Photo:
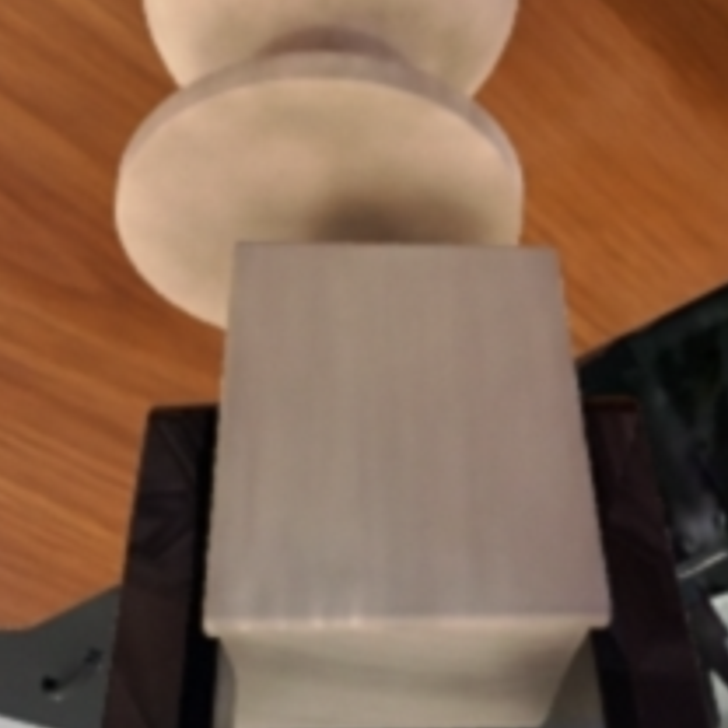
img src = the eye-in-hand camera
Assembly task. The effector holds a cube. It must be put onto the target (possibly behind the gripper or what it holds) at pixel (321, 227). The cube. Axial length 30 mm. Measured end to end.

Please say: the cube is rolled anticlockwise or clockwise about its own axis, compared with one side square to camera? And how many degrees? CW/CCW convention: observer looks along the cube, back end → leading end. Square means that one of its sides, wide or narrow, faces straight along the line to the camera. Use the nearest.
5 deg clockwise
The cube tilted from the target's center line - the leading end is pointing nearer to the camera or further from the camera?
Nearer
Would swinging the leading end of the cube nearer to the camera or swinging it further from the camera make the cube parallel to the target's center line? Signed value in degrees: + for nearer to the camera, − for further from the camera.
-7
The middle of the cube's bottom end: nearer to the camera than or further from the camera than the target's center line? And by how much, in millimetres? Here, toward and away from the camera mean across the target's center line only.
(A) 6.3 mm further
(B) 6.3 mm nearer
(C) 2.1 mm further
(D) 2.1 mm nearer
C
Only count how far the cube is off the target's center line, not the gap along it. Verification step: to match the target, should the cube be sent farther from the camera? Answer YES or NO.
NO
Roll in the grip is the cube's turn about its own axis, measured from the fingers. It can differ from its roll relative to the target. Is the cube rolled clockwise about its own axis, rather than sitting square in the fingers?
Yes
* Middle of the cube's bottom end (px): [383, 321]
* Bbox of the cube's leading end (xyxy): [233, 234, 558, 392]
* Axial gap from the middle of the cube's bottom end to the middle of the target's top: 9.4 mm
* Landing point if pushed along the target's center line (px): [383, 241]
